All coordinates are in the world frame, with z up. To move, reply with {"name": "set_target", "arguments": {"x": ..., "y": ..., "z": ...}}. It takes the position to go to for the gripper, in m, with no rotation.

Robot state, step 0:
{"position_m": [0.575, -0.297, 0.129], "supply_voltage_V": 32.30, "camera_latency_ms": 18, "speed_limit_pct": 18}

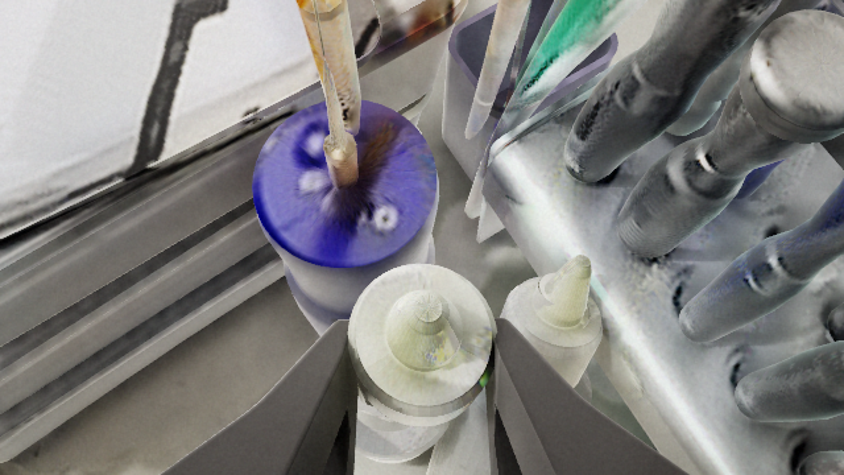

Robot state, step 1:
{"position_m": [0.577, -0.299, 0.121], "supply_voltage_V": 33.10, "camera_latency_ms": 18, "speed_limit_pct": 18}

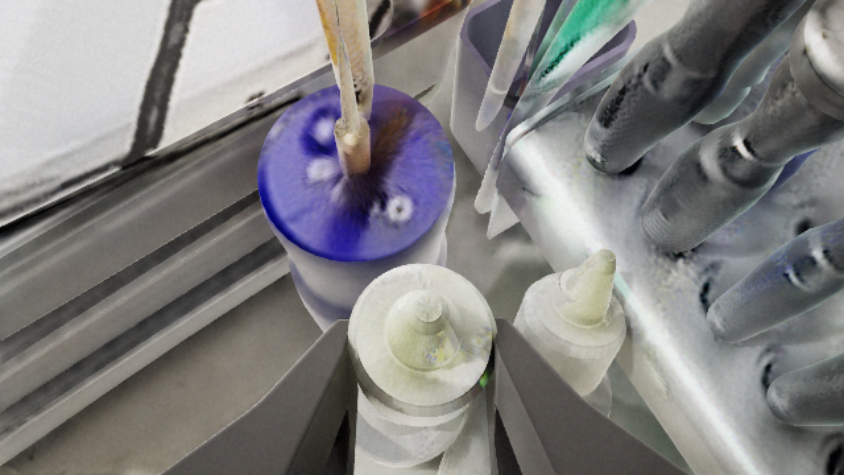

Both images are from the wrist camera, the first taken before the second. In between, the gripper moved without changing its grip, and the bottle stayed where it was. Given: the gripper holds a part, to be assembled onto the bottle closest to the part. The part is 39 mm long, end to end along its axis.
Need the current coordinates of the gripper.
[0.577, -0.299, 0.121]

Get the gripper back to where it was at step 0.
{"name": "set_target", "arguments": {"x": 0.575, "y": -0.297, "z": 0.129}}

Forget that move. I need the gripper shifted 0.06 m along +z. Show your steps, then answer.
Now at [0.577, -0.299, 0.121]
Move by [0.000, 0.000, 0.060]
x: 0.577 + 0.000 = 0.577
y: -0.299 + 0.000 = -0.299
z: 0.121 + 0.060 = 0.181
Final answer: {"name": "set_target", "arguments": {"x": 0.577, "y": -0.299, "z": 0.181}}
